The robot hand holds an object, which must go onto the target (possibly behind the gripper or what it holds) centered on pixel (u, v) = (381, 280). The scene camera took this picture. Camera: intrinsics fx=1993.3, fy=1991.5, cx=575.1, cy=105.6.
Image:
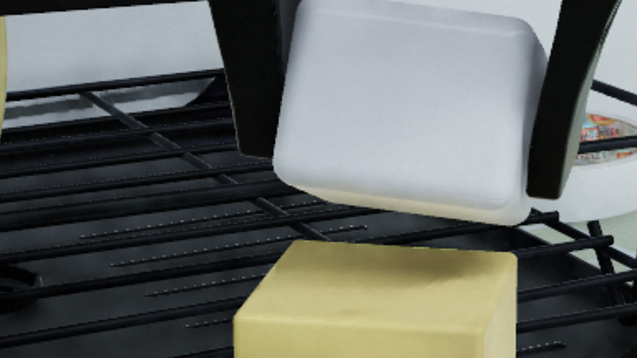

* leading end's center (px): (405, 206)
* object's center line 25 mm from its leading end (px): (430, 34)
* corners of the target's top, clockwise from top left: (292, 237), (518, 249), (483, 328), (230, 314)
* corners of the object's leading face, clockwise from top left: (269, 181), (505, 212), (528, 229), (317, 201)
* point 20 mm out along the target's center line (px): (381, 142)
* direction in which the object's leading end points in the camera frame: [-0.13, 0.98, -0.12]
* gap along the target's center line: 9.2 mm
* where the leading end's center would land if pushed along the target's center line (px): (405, 268)
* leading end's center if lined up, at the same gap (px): (381, 217)
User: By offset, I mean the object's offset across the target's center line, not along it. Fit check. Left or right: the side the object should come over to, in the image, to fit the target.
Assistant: Left
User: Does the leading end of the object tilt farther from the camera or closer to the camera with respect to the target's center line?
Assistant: closer
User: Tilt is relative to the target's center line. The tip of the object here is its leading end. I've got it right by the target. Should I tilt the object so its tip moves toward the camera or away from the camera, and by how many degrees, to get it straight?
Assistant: Tip away from the camera, 20°
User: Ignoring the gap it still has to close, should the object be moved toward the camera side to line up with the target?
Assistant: Yes
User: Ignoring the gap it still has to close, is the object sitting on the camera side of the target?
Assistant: No
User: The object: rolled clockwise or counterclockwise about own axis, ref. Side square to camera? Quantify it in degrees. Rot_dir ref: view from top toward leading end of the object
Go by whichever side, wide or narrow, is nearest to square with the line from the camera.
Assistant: clockwise, 9°
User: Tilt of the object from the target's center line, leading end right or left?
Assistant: left
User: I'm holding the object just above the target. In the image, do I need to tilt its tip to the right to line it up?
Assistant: Yes
